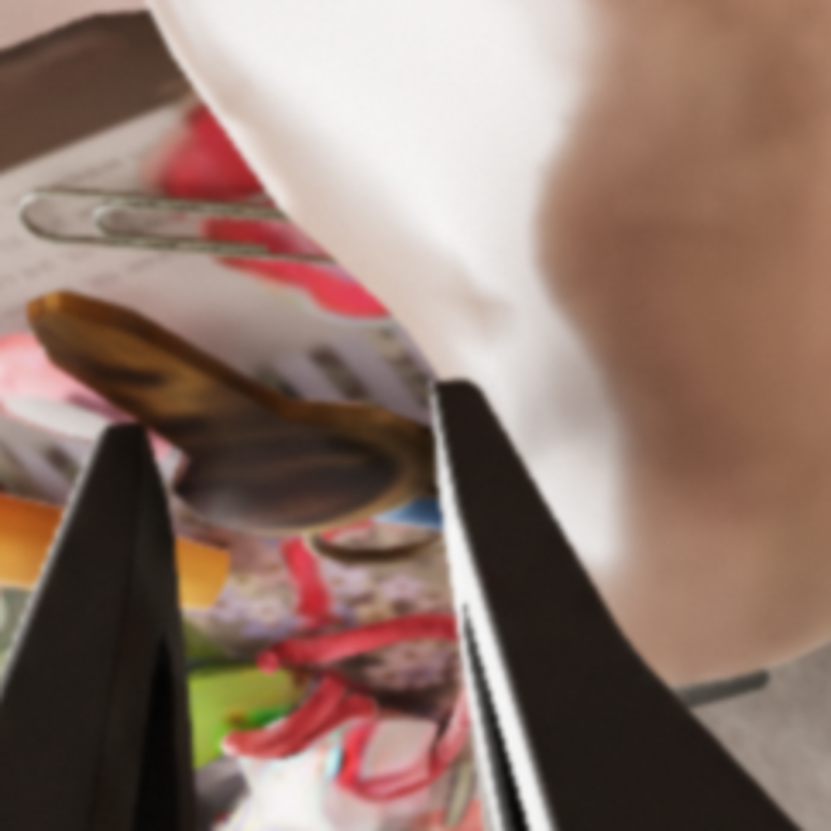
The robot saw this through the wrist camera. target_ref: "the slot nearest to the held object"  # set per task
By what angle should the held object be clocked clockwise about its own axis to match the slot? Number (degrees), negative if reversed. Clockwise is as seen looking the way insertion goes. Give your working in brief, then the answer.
Across its leading end, its midline runs from [388, 564] to [480, 533]
Matched to the slot, that would run from [388, 563] to [480, 534]
So it's rolled about 1° anticlockwise
Final answer: 1

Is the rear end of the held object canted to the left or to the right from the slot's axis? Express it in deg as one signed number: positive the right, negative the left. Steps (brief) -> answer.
Leading end at [434, 549]
50 mm back along its center line: [93, 337]
If it were straight, that would be at [101, 336]
The difference has a component of 7.9 px to the left
At about 13.34 px/mm, that's 7.9 / 13.34 = 0.6 mm
Its rear end leans asin(0.6 / 50) = 1° that way, so its leading end points to the right
Final answer: -1

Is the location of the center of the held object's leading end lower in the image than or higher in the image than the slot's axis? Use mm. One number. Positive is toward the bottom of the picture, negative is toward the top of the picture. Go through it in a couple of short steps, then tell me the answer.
Leading end at [434, 549], slot at [676, 697]
Gap along the axis ≈ 54.9 mm
Pushed straight in, it lands at [640, 680]
Its miss has a component of 20.2 px toward the top of the picture
Scale that way ≈ 8.82 px/mm
Offset = 20.2 / 8.82 = 2.3 mm
Final answer: -2.3

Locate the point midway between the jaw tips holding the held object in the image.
[297, 448]

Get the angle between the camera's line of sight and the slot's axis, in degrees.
22 deg

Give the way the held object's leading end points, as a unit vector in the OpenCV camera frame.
[0.37, 0.39, 0.85]
